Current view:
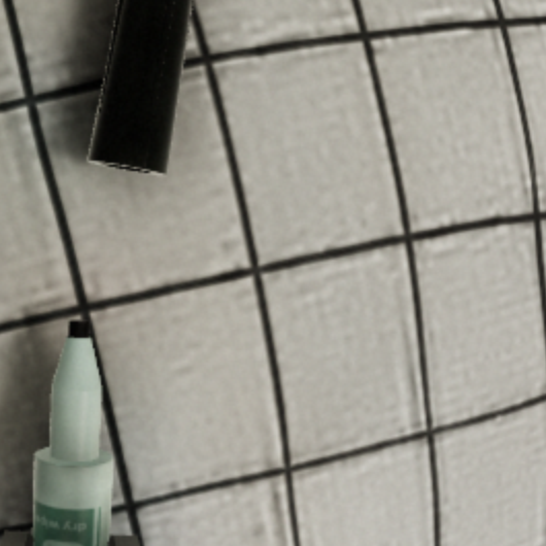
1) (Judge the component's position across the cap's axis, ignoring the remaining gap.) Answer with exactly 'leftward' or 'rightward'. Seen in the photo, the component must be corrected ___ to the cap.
rightward

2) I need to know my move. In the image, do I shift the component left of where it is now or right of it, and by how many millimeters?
Right of it, 4.0 mm

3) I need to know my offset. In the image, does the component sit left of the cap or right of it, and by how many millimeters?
Left of it, 4.0 mm

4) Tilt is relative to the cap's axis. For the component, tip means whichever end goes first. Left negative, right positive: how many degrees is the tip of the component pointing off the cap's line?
-8°

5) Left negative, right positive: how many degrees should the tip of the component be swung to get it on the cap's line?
8°
